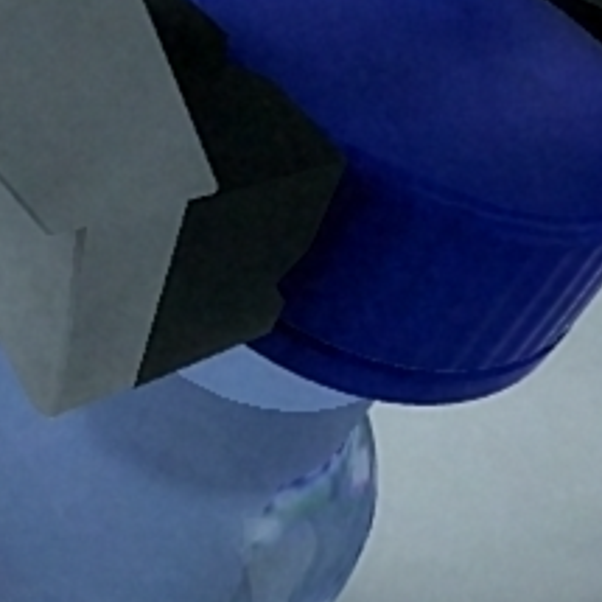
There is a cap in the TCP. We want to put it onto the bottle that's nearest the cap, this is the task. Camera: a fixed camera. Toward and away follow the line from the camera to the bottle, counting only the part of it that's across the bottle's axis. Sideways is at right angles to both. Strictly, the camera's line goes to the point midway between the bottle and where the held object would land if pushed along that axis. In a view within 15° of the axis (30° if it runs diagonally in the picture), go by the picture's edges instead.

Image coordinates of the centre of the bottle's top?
(262, 273)
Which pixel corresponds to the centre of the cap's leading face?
(365, 206)
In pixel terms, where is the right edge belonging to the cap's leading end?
(566, 306)
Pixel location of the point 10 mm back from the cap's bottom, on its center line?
(407, 117)
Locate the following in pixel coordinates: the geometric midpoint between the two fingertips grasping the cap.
(384, 213)
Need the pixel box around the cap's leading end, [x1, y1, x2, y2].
[132, 67, 566, 408]
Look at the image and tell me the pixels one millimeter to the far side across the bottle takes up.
6.7
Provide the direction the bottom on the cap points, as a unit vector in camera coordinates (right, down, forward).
[-0.17, 0.68, 0.71]
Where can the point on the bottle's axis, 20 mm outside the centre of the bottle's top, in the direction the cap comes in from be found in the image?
(332, 124)
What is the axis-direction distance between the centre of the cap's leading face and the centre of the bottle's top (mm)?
16.2
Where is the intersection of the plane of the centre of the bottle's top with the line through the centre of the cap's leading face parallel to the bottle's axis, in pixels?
(301, 321)
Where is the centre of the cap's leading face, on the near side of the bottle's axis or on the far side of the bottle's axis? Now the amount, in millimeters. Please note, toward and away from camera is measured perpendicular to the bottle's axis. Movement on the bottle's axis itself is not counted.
3.5 mm to the near side
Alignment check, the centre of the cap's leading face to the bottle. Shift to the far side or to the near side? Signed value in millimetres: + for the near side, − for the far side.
-3.5
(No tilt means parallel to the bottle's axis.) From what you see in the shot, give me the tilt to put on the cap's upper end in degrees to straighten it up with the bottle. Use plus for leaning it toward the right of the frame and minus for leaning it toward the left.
2.2°
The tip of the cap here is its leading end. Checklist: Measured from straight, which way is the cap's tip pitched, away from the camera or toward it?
The tip is pitched 2.8° away from the camera.
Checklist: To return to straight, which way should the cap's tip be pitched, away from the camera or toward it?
The tip should be pitched 2.8° toward the camera.
